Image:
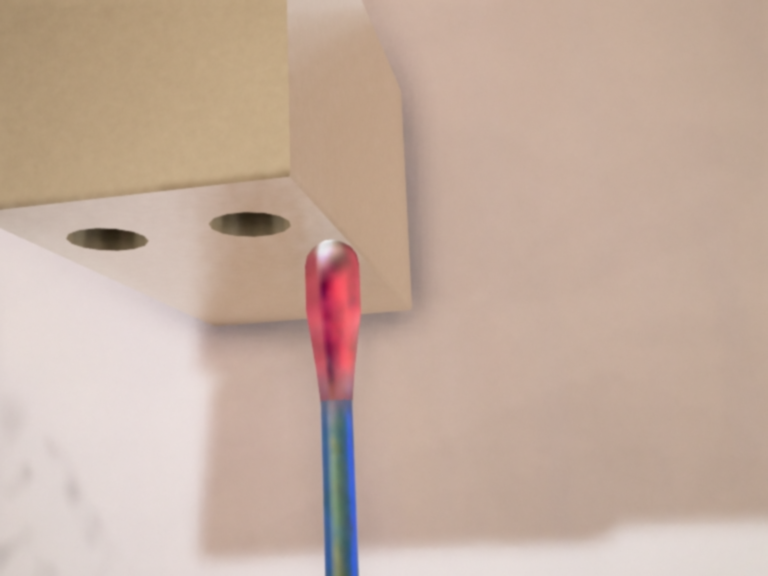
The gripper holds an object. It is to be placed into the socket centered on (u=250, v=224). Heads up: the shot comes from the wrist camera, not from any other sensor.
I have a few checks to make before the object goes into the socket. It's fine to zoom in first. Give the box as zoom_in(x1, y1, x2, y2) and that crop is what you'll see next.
zoom_in(70, 90, 520, 540)
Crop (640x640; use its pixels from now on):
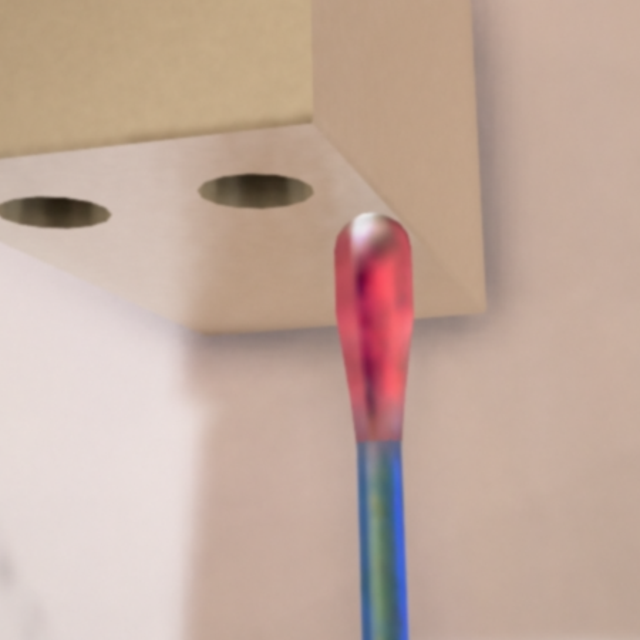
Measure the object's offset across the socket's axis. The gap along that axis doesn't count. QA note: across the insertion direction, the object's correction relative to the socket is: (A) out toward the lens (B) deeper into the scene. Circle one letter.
B
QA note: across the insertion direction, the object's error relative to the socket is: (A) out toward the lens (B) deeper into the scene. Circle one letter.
A
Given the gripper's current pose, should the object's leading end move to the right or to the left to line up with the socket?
left
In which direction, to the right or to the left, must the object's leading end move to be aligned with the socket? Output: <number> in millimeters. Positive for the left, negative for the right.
9
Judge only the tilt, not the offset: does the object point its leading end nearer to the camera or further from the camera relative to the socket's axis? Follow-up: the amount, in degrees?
nearer, 1°
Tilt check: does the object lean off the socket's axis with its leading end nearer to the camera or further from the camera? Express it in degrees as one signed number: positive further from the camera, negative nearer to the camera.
-1
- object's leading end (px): (371, 213)
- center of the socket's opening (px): (256, 191)
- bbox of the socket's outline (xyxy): [198, 173, 313, 208]
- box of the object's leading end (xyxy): [339, 204, 404, 222]
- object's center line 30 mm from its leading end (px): (384, 613)
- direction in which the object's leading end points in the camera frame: [-0.04, -0.98, 0.22]
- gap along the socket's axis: 5 mm
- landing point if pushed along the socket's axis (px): (370, 156)
